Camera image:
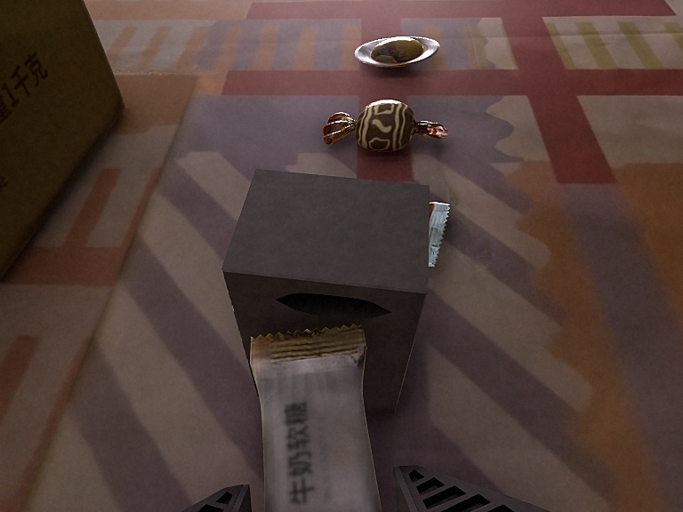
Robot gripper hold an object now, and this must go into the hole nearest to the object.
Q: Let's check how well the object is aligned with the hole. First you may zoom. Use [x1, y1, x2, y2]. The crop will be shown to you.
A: [130, 182, 460, 512]
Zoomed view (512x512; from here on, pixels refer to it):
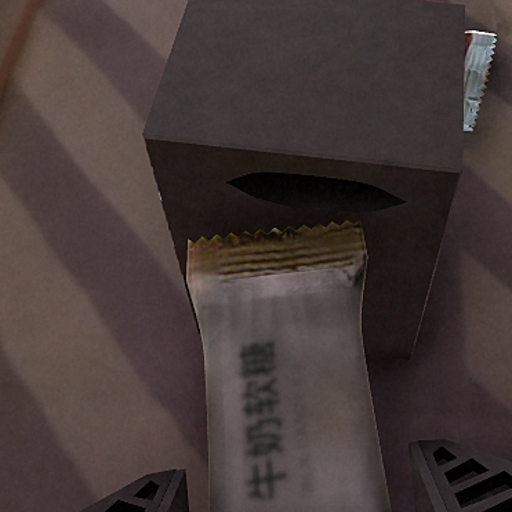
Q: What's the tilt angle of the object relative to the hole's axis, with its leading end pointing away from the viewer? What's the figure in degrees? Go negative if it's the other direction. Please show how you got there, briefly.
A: If it were straight, the object would be seen about 60° from end-on
It's seen about 62° from end-on
Its rear end leans 62 - 60 = 2° away from the viewer, so its leading end points toward the viewer
Answer: -2
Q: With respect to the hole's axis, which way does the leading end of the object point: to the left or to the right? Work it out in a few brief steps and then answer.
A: Leading end at x=274, y=228
30 mm back along its center line: x=296, y=447
If it were straight, that would be at x=233, y=443
The difference has a component of 61.8 px to the right
At about 8.26 px/mm, that's 61.8 / 8.26 = 7.5 mm
Its rear end leans asin(7.5 / 30) = 14° that way, so its leading end points to the left
Answer: Left
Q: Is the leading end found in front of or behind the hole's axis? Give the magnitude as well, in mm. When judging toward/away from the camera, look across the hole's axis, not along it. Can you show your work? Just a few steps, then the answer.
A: Leading end at x=274, y=228, hole at x=315, y=193
Gap along the axis ≈ 4.1 mm
Pushed straight in, it lands at x=279, y=204
Its miss has a component of 16.8 px away from the viewer
Scale that way ≈ 3.67 px/mm
Offset = 16.8 / 3.67 = 4.6 mm
Answer: Behind, 4.6 mm
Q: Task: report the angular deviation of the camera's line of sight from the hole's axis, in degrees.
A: 57°
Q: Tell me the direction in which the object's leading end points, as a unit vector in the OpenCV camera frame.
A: [-0.13, -0.80, 0.58]
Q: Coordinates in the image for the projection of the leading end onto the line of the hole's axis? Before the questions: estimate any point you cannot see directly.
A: x=311, y=218
